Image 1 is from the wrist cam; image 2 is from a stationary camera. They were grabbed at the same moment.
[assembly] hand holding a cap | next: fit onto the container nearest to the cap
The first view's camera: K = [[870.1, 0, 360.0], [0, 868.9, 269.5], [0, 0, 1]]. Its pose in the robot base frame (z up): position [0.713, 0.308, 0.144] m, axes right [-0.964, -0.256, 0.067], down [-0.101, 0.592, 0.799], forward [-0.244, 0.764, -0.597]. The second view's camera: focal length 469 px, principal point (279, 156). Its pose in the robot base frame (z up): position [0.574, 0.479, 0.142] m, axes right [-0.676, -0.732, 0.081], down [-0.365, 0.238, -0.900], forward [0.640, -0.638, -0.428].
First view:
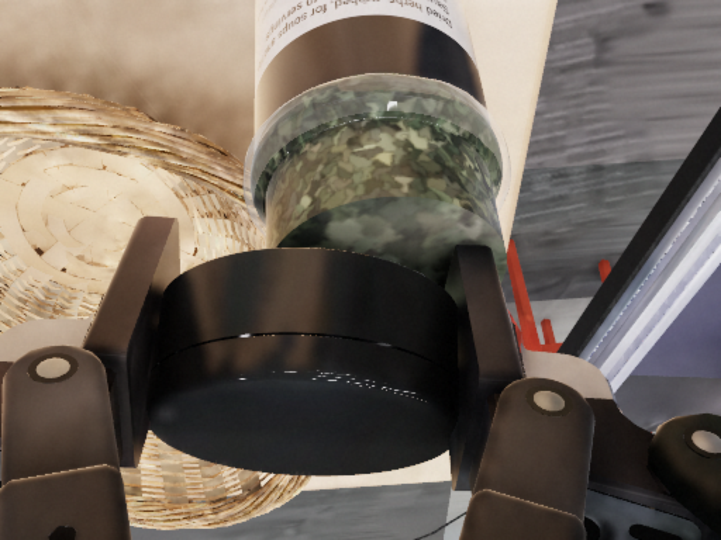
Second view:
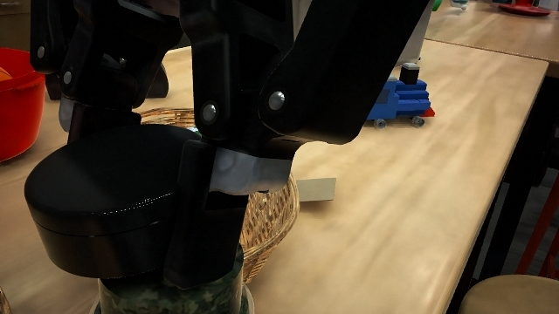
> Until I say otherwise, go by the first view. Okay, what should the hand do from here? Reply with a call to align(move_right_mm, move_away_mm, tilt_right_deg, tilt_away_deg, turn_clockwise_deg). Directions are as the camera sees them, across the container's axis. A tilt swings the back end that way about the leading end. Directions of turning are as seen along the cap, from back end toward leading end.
align(13.3, -0.7, 5, -8, 0)
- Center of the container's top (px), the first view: (386, 276)
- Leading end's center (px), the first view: (311, 321)
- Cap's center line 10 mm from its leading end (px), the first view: (307, 377)
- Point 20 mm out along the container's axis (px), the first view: (397, 378)
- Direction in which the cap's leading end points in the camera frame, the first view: [0.02, -0.88, 0.48]
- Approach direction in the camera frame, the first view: [-0.07, -0.80, 0.60]
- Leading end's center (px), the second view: (136, 218)
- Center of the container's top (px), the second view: (172, 255)
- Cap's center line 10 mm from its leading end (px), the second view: (128, 190)
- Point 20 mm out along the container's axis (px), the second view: (171, 195)
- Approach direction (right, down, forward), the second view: [-0.08, 0.90, 0.43]
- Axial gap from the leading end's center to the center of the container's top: 8 mm
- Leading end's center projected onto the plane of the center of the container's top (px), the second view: (137, 239)
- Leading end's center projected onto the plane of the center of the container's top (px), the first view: (309, 284)
